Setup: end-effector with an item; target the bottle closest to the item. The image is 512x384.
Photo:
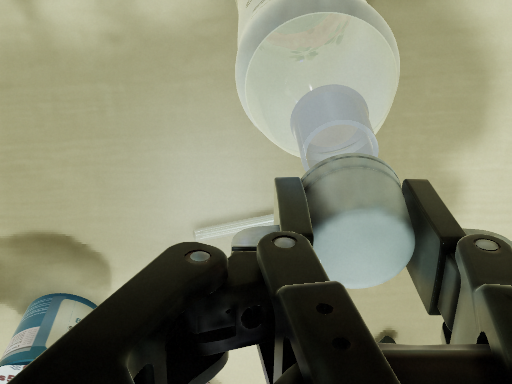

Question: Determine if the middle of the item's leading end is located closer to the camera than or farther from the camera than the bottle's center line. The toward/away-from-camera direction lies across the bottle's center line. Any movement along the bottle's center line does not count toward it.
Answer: Farther
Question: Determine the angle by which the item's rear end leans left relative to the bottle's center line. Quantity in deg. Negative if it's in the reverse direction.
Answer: +2
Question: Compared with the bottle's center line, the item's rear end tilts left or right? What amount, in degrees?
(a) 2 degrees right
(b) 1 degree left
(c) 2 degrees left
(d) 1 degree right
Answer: c
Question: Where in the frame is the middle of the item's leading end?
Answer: [346, 196]
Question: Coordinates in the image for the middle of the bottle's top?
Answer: [340, 154]
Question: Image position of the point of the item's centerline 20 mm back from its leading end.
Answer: [356, 240]
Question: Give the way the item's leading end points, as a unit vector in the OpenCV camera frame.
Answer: [-0.01, -0.59, 0.81]
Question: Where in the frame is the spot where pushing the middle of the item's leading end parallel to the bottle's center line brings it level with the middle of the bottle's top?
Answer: [337, 163]
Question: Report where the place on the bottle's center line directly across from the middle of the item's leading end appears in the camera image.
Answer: [349, 187]
